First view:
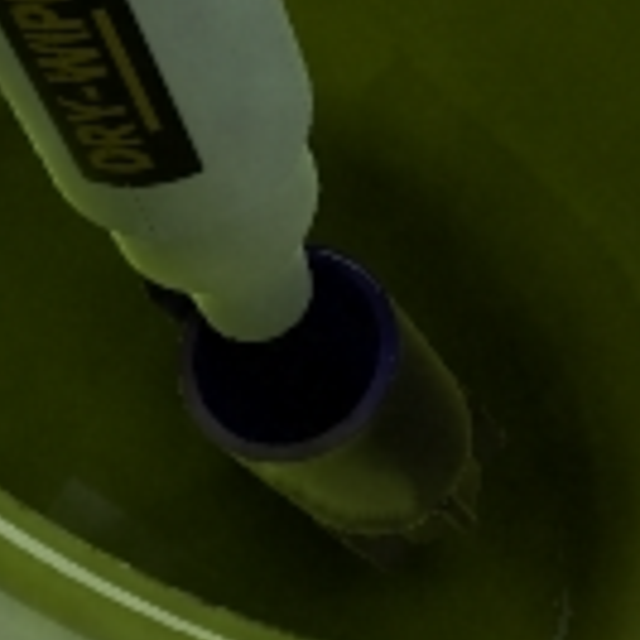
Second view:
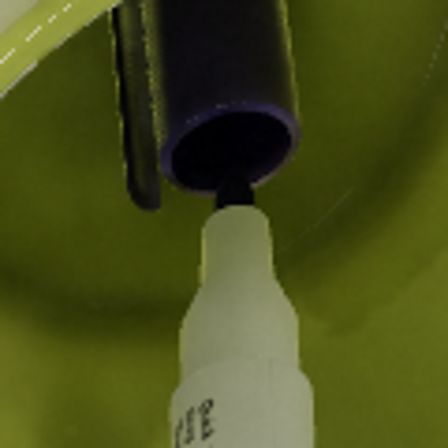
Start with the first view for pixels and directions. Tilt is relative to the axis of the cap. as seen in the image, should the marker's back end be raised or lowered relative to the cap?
it should be lowered.
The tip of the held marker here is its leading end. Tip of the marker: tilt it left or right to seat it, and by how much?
Right by 6°
